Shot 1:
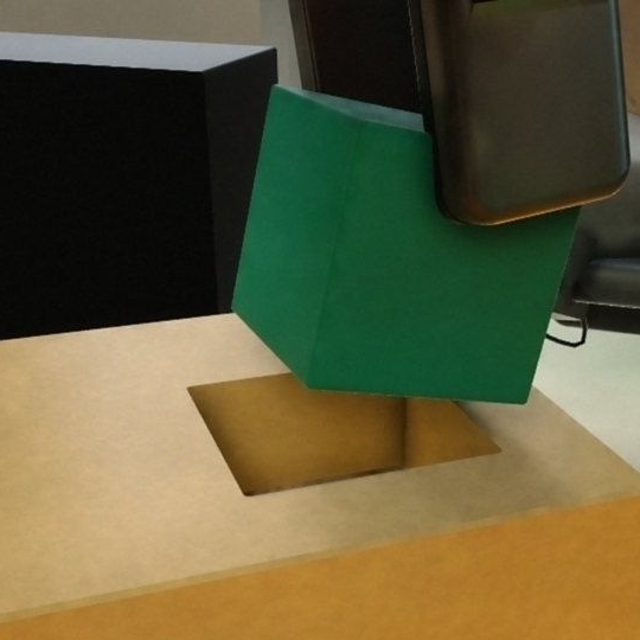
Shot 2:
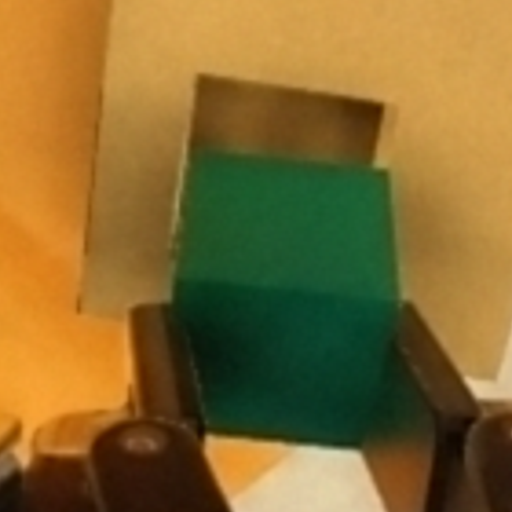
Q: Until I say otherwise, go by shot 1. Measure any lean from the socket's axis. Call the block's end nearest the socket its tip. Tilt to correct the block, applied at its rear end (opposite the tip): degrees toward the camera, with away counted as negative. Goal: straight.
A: 6°

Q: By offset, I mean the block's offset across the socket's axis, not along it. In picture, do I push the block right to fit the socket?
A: No

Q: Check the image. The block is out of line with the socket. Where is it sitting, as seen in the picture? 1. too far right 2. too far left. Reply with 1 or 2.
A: 1

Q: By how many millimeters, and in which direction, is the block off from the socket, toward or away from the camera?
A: 3 mm away from the camera

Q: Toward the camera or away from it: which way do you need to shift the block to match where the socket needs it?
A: Toward

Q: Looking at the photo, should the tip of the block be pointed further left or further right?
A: It should be pointed further right.

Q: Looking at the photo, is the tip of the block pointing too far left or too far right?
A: It's pointing too far left.
